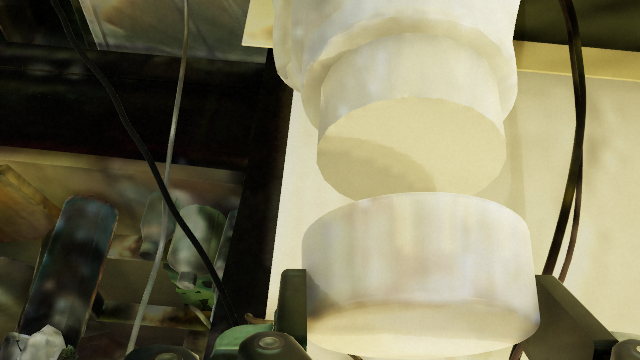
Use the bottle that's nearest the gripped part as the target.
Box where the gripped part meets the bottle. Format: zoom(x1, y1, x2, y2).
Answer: zoom(200, 10, 550, 360)
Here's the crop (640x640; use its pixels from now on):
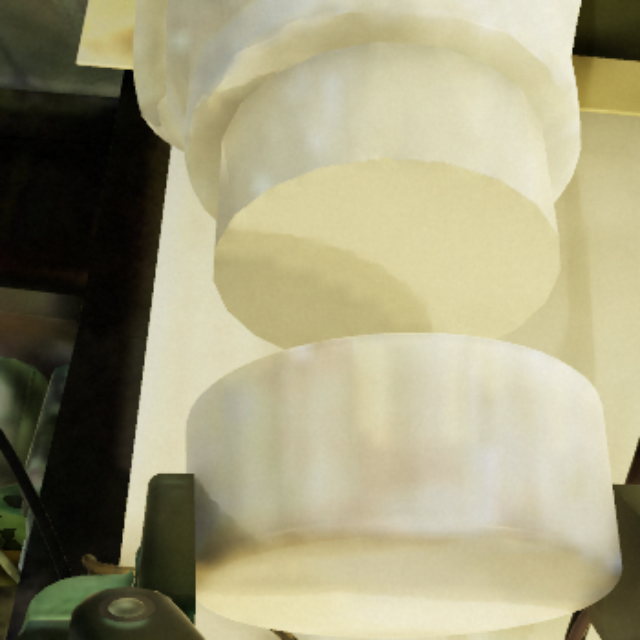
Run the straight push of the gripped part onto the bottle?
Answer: No. Swing the gripped part's rear end 7° nearer to the camera, pivoting on its leading end. Shift the gripped part 4.7 mm nearer to the camera. Then push it straight on.
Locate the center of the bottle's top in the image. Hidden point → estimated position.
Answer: [383, 276]
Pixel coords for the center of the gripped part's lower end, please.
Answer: [388, 420]
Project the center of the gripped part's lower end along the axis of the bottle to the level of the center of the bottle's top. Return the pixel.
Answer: [383, 293]
